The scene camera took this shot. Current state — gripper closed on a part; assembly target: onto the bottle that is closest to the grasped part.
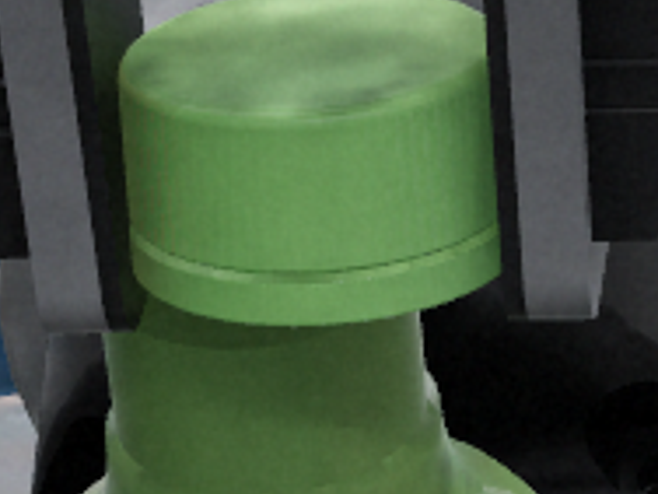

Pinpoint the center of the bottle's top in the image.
[254, 260]
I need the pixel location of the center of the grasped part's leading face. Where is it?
[328, 251]
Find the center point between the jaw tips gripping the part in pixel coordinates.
[326, 203]
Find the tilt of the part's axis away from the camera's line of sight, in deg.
68.2°
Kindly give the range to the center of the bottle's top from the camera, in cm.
43.3 cm
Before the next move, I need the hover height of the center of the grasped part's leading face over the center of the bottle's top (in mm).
4.5 mm
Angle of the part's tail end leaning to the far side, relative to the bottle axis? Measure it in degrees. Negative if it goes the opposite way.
10.2
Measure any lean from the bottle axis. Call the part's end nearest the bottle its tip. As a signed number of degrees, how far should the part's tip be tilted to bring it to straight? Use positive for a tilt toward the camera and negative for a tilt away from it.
-10.2°
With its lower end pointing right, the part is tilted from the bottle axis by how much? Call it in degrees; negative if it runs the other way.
-1.9
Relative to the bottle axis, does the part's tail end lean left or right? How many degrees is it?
right, 1.9°
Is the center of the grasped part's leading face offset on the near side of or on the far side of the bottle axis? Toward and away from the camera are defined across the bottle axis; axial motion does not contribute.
near side
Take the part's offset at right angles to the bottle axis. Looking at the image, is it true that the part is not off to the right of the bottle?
No
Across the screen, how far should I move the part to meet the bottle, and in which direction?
5.9 mm to the left
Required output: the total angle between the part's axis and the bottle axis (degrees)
10.4°
